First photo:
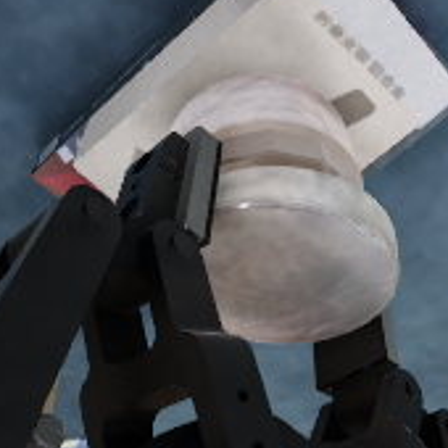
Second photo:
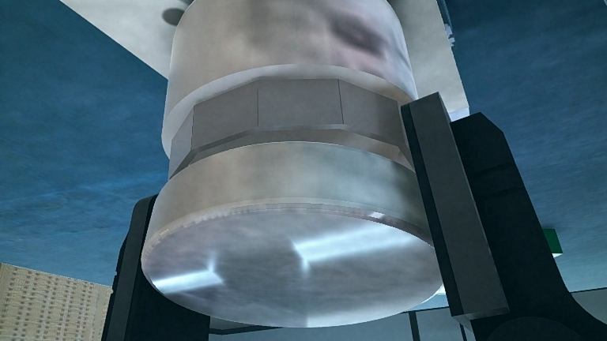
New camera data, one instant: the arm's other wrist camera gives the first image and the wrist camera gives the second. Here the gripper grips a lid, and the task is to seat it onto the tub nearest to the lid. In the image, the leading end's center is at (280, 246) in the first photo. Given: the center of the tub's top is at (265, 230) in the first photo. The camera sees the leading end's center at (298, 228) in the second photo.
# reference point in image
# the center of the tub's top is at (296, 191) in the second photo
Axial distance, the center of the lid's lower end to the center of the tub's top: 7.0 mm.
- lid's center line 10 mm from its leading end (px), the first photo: (277, 277)
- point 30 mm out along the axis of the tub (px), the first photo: (274, 318)
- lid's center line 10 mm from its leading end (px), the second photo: (297, 273)
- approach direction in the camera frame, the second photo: [-0.06, -0.89, 0.46]
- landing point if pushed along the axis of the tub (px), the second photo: (296, 197)
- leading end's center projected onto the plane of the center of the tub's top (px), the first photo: (277, 227)
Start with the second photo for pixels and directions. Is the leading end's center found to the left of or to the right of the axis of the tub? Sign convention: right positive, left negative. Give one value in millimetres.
-0.1
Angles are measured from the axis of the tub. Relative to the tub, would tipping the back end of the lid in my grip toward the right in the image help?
Yes
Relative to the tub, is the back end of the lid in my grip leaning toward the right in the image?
No
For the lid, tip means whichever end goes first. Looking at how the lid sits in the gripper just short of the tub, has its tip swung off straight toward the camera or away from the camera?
Its tip has swung 9° away from the camera.
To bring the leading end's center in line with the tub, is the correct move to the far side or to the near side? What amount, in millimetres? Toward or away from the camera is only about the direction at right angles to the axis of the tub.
near side, 3.2 mm
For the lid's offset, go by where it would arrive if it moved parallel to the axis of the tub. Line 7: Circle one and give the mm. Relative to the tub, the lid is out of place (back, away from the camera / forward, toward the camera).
Back, away from the camera, 3.2 mm
